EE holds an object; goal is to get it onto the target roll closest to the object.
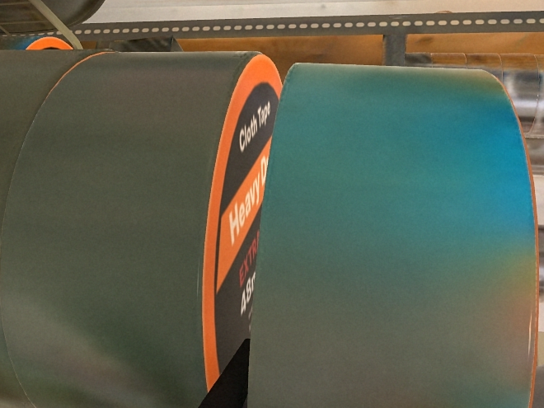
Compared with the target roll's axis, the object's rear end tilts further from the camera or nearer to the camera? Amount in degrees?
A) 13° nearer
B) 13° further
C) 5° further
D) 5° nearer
C
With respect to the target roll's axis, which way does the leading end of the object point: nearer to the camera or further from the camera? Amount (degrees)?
5° nearer
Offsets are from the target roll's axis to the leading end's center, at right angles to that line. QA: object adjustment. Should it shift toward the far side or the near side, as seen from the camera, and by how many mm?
Far side, 12.4 mm
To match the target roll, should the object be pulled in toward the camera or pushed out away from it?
Pushed out
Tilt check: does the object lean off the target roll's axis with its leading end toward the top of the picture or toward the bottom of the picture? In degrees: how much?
1° up
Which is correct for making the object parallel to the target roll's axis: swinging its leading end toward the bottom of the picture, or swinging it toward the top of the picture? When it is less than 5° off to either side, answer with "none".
none
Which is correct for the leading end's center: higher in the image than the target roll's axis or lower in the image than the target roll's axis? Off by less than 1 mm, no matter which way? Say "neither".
Lower
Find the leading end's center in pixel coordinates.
(281, 274)
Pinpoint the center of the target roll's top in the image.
(263, 244)
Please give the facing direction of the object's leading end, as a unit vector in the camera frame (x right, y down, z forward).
[-0.99, -0.07, 0.13]
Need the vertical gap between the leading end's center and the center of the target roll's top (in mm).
9.0
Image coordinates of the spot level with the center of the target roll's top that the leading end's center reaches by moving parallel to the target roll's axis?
(253, 272)
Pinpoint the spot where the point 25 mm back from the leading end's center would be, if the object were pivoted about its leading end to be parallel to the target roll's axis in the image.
(365, 281)
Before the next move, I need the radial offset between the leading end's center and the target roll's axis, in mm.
15.3
